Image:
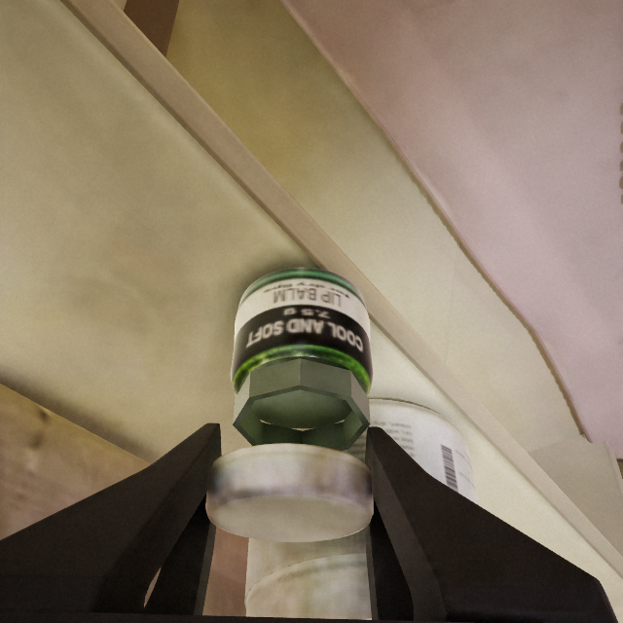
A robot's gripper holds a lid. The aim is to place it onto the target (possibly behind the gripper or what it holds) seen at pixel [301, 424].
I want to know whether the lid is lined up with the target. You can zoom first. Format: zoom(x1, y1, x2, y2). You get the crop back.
zoom(170, 353, 440, 623)
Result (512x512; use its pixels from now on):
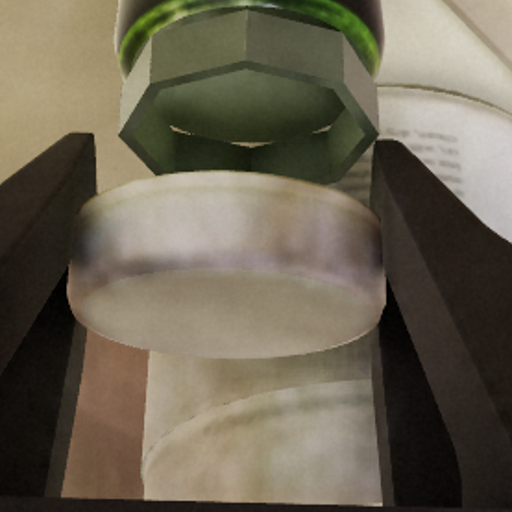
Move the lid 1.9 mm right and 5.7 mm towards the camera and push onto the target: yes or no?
No. Swing the lid's rear end 7.5° towards the camera, pivoting on its leading end. Then make that move, and push it straight on.
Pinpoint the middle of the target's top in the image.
(248, 135)
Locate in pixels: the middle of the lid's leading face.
(228, 230)
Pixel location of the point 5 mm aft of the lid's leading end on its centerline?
(227, 277)
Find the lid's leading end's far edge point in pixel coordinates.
(228, 282)
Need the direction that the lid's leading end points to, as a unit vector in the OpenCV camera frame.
[0.02, -0.84, 0.54]
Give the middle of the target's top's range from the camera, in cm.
15.1 cm
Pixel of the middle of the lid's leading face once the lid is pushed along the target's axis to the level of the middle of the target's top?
(230, 162)
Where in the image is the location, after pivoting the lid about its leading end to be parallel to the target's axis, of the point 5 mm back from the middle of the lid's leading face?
(227, 274)
